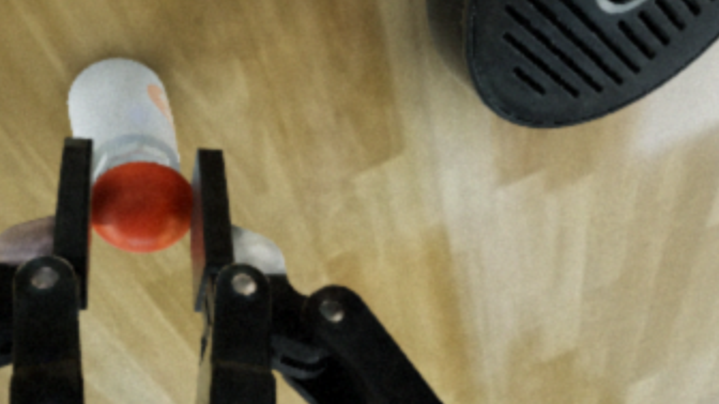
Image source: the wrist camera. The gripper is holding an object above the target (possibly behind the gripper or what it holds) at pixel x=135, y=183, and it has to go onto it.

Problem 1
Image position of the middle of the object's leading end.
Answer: [142, 203]

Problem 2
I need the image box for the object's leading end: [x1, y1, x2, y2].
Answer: [88, 160, 195, 241]

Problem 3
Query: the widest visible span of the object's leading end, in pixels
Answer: 107

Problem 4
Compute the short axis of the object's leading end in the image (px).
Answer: 81

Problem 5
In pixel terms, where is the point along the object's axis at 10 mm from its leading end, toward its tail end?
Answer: [142, 227]

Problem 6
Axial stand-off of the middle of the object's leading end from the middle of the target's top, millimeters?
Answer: 11.9 mm

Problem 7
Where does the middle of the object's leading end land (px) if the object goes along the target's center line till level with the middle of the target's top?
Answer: [137, 178]

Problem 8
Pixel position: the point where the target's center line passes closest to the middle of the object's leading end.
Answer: [140, 208]

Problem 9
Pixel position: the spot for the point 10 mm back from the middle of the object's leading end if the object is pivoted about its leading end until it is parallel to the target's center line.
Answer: [147, 226]

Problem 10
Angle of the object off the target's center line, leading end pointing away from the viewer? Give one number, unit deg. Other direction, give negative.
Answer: 0

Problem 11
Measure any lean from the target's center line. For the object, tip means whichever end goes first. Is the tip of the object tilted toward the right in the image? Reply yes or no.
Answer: yes

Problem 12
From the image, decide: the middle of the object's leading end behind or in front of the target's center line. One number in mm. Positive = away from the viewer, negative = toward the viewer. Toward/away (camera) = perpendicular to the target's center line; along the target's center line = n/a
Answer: -1.6

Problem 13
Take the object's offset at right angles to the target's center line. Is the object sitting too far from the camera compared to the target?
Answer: No

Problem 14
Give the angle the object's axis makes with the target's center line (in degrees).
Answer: 7
